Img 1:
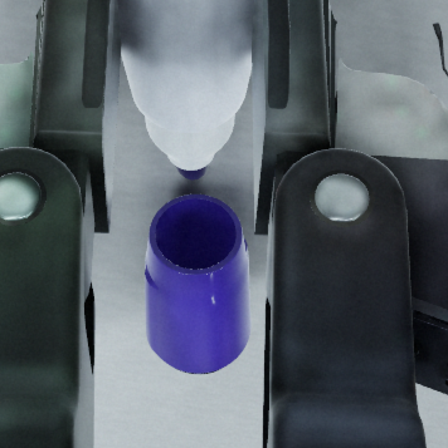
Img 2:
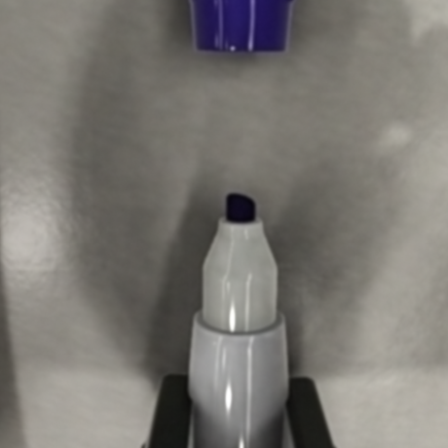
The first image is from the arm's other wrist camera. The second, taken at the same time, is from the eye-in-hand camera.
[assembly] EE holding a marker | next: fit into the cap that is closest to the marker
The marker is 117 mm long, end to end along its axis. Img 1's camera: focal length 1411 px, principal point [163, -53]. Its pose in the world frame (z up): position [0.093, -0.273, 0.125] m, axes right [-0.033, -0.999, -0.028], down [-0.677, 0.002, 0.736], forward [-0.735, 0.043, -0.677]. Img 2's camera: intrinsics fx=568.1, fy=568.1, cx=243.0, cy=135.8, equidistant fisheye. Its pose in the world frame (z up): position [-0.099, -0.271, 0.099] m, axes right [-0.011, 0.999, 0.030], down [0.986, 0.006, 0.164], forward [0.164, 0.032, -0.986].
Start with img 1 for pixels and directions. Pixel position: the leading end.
[194, 171]
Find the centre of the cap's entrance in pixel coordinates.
[195, 233]
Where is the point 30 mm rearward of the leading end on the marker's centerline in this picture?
[191, 54]
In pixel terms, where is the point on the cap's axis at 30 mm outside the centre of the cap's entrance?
[192, 120]
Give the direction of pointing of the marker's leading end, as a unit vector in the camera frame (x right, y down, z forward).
[0.03, 0.62, 0.79]
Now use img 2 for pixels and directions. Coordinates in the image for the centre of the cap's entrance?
[240, 51]
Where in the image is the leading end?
[238, 191]
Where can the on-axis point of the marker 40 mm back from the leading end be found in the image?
[235, 410]
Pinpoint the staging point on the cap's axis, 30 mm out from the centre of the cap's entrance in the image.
[238, 233]
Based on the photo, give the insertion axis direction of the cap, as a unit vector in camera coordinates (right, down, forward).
[0.01, -0.99, -0.16]
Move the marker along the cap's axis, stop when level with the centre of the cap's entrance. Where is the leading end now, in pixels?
[239, 51]
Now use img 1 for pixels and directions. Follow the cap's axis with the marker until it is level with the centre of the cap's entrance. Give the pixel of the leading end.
[196, 251]
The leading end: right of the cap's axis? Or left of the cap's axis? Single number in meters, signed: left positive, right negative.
0.000
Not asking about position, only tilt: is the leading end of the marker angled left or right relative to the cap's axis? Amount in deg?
0 degrees
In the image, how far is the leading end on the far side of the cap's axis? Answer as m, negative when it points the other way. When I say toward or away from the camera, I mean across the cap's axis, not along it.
-0.003
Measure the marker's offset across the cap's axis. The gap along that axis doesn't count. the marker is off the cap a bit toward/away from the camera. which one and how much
toward, 3 mm
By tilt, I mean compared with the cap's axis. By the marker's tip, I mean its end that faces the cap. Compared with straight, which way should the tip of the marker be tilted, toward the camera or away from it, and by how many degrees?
Toward the camera, 4°
